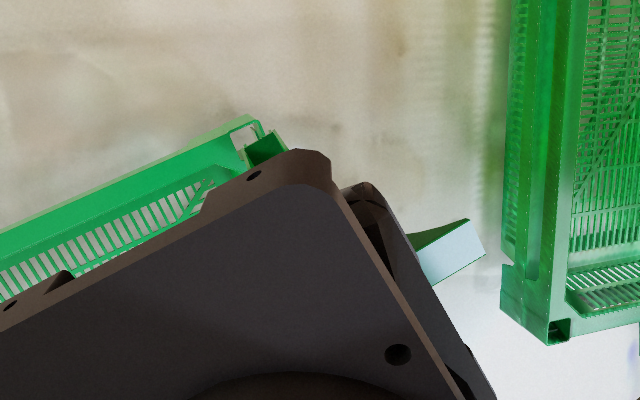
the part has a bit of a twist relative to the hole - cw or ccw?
ccw
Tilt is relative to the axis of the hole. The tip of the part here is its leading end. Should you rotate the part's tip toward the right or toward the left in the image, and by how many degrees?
Toward the left, 4°
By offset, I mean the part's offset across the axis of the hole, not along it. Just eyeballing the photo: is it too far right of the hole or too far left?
It's too far right.
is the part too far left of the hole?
no
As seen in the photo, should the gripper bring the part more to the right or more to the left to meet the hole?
It should bring it more to the left.
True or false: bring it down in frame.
False
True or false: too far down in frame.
True
